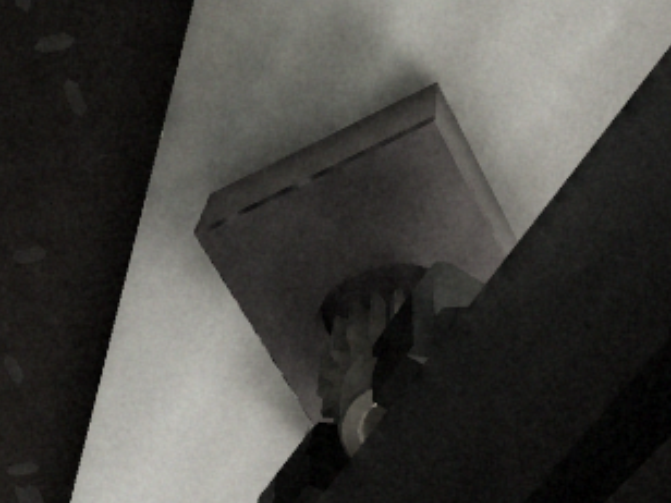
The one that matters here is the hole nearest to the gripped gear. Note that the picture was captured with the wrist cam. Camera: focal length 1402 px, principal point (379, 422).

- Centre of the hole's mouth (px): (396, 339)
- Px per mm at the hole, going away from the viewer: 6.1
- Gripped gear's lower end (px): (398, 358)
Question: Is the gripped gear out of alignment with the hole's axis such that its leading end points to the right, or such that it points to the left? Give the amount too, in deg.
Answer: Left, 1.8°
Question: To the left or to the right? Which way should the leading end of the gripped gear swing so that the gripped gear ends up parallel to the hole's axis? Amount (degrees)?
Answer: Right, 1.8°
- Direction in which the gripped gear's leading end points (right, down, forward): [0.02, -0.51, 0.86]
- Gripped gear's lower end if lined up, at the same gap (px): (396, 342)
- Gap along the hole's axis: 0.11 cm
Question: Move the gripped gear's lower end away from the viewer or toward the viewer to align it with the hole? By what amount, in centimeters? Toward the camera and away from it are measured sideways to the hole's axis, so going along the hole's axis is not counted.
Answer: Toward, 0.26 cm
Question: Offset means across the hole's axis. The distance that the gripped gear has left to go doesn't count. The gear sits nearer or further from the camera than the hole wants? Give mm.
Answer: Further, 2.6 mm.
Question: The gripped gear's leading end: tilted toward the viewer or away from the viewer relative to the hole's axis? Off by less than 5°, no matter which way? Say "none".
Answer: none
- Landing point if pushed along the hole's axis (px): (398, 355)
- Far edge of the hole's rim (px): (390, 411)
